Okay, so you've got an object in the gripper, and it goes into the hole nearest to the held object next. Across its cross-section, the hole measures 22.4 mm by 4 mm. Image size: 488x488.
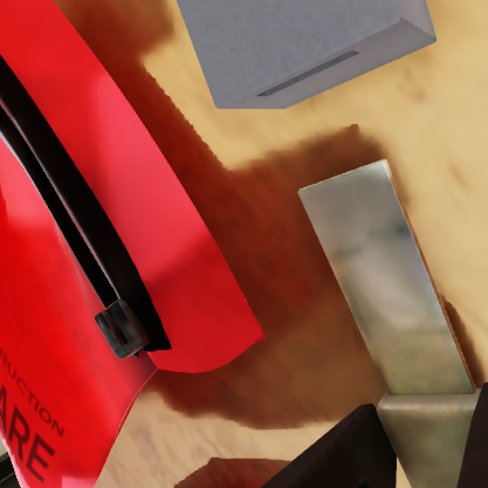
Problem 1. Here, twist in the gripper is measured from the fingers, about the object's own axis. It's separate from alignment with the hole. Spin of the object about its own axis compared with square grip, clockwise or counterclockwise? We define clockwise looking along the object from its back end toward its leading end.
counterclockwise

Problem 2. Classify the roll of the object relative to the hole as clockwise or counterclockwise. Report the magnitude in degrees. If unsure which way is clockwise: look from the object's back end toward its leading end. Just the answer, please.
counterclockwise, 6°

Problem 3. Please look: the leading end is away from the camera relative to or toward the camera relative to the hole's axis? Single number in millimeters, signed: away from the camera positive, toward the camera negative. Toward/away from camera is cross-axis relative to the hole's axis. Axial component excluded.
-7.3

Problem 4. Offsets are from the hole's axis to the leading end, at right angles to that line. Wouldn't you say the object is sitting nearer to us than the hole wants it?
Yes

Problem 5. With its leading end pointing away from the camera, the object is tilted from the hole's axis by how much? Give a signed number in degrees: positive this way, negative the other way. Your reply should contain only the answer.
-5

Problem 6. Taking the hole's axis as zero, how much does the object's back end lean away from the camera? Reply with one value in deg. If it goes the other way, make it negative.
5

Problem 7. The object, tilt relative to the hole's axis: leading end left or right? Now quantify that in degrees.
left, 4°

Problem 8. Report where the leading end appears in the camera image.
(338, 175)

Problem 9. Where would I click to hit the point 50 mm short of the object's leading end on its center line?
(433, 400)

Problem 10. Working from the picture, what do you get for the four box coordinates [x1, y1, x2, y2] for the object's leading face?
[296, 157, 386, 191]

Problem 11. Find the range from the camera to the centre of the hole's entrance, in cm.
9.0 cm

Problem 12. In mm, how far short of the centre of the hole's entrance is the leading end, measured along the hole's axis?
20.0 mm

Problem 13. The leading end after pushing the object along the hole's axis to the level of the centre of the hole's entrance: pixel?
(301, 65)

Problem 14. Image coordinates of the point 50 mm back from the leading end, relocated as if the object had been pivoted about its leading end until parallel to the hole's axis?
(420, 418)
